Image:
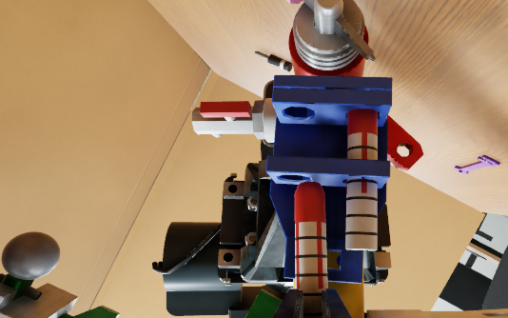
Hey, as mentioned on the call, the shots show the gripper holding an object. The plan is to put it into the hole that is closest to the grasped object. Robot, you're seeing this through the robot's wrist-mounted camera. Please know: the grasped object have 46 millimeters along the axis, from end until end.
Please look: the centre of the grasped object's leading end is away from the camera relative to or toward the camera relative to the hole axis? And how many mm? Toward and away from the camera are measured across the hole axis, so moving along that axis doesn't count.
toward, 2.0 mm

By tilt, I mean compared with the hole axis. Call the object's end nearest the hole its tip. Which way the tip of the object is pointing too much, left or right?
It points too much to the left.

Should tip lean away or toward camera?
toward

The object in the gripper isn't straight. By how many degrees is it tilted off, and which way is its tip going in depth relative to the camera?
4.9°, tip away from the camera
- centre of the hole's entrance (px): [294, 178]
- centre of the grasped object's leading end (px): [309, 184]
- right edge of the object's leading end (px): [322, 184]
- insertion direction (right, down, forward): [0.05, -0.98, 0.18]
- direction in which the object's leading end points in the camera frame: [-0.01, -0.97, 0.26]
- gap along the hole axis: 1.9 mm
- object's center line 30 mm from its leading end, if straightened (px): [304, 287]
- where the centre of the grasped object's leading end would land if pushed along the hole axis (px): [309, 178]
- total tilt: 6.1 degrees
